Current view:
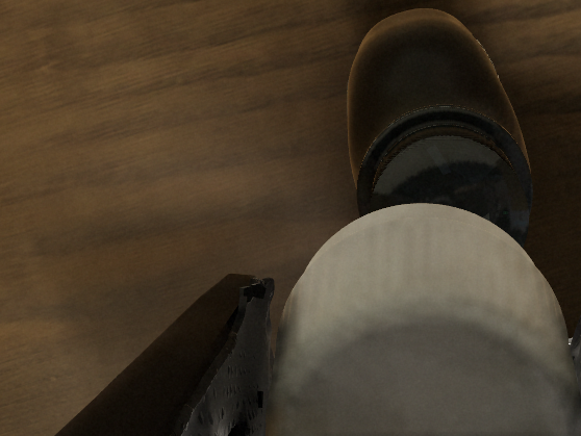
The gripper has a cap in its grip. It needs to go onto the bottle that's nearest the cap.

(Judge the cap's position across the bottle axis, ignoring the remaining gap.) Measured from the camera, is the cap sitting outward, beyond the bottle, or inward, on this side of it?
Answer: Outward
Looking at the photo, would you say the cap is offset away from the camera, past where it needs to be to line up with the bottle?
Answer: Yes
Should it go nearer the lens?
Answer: Yes
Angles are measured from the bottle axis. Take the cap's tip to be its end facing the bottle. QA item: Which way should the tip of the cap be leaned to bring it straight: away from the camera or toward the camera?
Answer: The tip should be leaned 8° away from the camera.
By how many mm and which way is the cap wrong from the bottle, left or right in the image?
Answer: 4.7 mm left
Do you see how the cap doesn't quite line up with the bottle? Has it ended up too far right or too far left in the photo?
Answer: It's ended up too far left.
